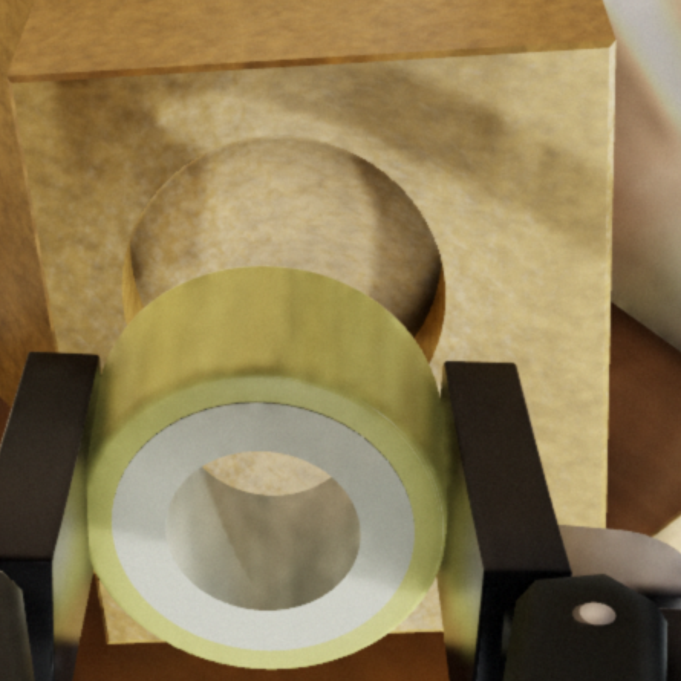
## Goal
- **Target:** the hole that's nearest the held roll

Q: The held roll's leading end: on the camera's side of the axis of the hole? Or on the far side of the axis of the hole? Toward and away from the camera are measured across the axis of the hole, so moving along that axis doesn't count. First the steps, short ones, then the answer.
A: Leading end at (269, 419), hole at (283, 299)
Gap along the axis ≈ 26.7 mm
Pushed straight in, it lands at (277, 280)
Its miss has a component of 19.1 px towards the camera
Scale that way ≈ 7.1 px/mm
Offset = 19.1 / 7.1 = 2.7 mm
So: camera's side

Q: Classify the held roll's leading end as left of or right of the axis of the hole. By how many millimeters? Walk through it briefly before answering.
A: Leading end at (269, 419), hole at (283, 299)
Gap along the axis ≈ 26.7 mm
Pushed straight in, it lands at (277, 280)
Its miss has a component of 7.3 px left
Scale that way ≈ 8.48 px/mm
Offset = 7.3 / 8.48 = 0.9 mm
So: left, 0.9 mm

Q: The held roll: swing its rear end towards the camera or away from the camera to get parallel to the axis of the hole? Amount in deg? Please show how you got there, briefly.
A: If it were straight, the held roll would be seen about 38° from end-on
It's seen about 42° from end-on
Its rear end leans 42 - 38 = 4° away from the camera, so its leading end points towards the camera
So: towards, 4 degrees

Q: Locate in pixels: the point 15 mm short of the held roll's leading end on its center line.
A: (265, 524)

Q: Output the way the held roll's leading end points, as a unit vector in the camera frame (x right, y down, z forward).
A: [0.02, -0.58, 0.82]
